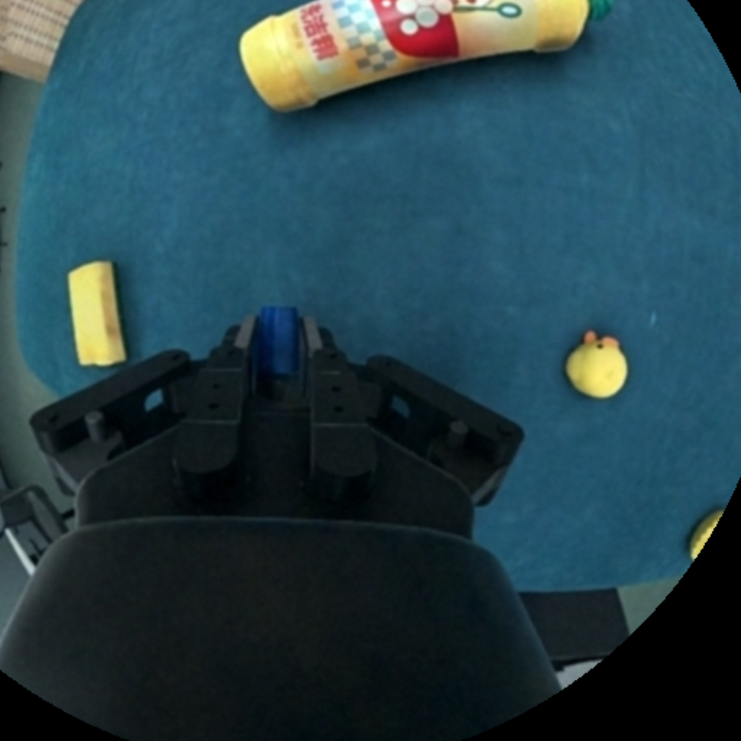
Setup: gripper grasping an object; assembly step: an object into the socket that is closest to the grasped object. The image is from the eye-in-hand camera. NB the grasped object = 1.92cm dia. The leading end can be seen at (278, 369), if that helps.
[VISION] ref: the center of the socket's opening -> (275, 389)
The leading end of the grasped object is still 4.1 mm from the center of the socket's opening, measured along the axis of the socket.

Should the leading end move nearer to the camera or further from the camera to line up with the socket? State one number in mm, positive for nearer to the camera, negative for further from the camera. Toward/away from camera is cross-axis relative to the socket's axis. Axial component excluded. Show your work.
Leading end at (278, 369), socket at (275, 389)
Gap along the axis ≈ 4.1 mm
Pushed straight in, it lands at (276, 377)
Its miss has a component of 12.2 px further from the camera
Scale that way ≈ 0.99 px/mm
Offset = 12.2 / 0.99 = 12.3 mm
So: 12.3
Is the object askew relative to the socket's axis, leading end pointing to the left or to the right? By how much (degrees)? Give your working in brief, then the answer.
Leading end at (278, 369)
20 mm back along its center line: (278, 326)
If it were straight, that would be at (288, 329)
The difference has a component of 10.2 px to the left
At about 2.23 px/mm, that's 10.2 / 2.23 = 4.6 mm
Its back end leans asin(4.6 / 20) = 13° that way, so its leading end points to the right
So: 13° right
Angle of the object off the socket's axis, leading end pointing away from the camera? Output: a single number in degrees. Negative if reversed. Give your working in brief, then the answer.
If it were straight, the object would be seen about 66° from end-on
It's seen about 80° from end-on
Its back end leans 80 - 66 = 14° further from the camera, so its leading end points nearer to the camera
So: -14
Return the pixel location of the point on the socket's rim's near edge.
(272, 400)
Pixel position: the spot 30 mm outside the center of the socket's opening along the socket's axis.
(292, 325)
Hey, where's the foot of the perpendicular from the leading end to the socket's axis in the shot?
(277, 381)
